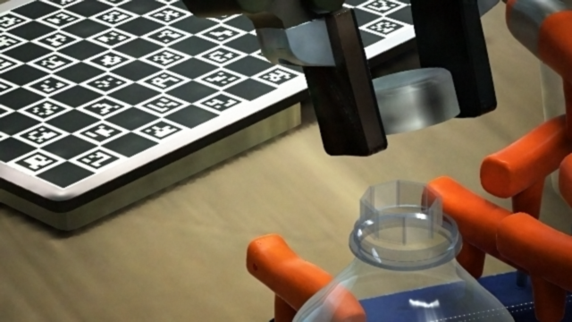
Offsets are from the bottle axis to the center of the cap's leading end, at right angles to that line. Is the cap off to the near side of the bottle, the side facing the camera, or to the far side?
near
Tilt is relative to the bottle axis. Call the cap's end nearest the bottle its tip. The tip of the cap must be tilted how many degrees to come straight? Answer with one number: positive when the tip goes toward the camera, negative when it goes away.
-15°
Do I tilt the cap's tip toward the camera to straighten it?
No.
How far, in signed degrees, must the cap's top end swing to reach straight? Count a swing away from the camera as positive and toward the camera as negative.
-15°
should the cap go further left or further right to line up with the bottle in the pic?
further left
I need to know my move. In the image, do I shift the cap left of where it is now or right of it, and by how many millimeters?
Left of it, 2.1 mm
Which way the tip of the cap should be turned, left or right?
It should be turned to the left.
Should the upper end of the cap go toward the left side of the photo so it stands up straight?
No
